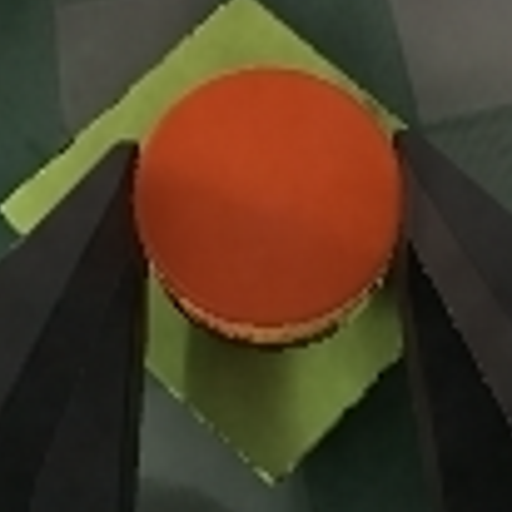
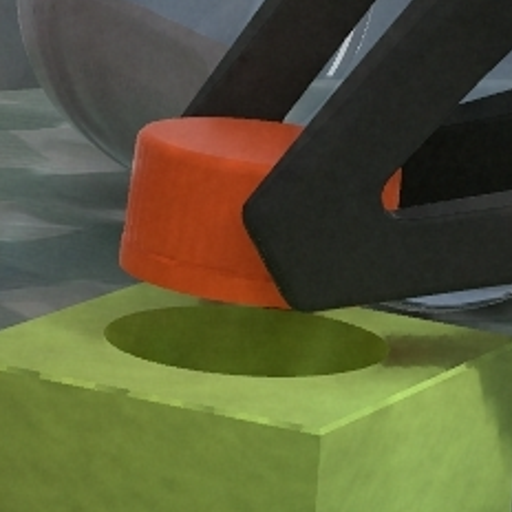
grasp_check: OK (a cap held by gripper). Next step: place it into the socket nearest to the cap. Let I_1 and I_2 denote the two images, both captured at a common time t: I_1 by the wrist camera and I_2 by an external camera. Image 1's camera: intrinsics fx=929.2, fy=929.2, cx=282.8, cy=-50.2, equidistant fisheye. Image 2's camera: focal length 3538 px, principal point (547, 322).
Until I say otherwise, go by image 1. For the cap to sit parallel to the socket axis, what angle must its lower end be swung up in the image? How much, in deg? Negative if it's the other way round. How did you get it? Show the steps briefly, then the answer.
Lower end at (268, 218)
10 mm back along its center line: (268, 203)
If it were straight, that would be at (268, 199)
The difference has a component of 3.9 px down in the image
At about 7.78 px/mm, that's 3.9 / 7.78 = 0.5 mm
Its rear end leans asin(0.5 / 10) = 3° that way, so its lower end points up in the image
Answer: -3
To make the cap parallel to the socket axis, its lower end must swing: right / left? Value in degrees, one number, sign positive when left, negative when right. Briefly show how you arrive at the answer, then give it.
Lower end at (268, 218)
10 mm back along its center line: (268, 203)
If it were straight, that would be at (268, 199)
The difference has a component of 0.0 px right
At about 8.17 px/mm, that's 0.0 / 8.17 = 0.0 mm
Its rear end leans asin(0.0 / 10) = 0° that way
Answer: 0
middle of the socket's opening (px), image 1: (270, 229)
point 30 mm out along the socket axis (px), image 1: (269, 167)
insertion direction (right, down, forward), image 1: [-0.01, 0.51, 0.86]
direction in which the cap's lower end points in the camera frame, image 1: [-0.01, 0.47, 0.88]
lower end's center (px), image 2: (255, 275)
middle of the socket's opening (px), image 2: (247, 340)
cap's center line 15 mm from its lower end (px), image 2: (269, 154)
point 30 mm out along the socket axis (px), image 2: (263, 97)
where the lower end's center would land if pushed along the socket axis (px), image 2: (251, 340)
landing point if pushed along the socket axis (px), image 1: (269, 232)
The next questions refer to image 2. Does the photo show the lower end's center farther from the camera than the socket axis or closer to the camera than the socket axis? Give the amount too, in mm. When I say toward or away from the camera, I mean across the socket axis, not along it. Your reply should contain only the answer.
closer, 0.1 mm
